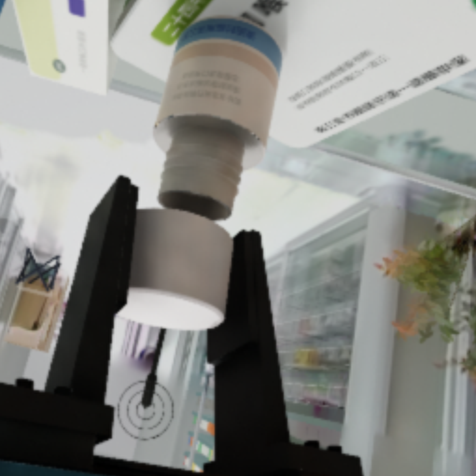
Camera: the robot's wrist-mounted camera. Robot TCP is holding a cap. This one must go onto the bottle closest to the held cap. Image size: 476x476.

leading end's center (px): [173, 236]
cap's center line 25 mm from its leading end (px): [160, 307]
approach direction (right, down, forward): [0.22, -0.94, 0.27]
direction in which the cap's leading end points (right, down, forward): [0.16, -0.91, 0.38]
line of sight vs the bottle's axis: 69 degrees

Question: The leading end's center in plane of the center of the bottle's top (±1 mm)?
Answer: no
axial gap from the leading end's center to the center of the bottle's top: 12 mm
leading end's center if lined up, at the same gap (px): [186, 239]
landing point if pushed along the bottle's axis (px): [180, 203]

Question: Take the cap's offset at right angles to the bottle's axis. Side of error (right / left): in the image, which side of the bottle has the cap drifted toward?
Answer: Left

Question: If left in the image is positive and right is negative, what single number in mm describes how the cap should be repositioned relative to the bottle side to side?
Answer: -5 mm

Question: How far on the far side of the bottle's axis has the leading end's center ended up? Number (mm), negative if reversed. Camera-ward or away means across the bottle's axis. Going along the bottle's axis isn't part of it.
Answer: 0

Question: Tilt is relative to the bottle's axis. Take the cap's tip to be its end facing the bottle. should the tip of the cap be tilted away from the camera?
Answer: no

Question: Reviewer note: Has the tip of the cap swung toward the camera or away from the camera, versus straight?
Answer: The tip has swung 7° away from the camera.

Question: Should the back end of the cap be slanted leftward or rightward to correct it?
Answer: It should be slanted leftward.

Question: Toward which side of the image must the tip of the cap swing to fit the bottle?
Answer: Right
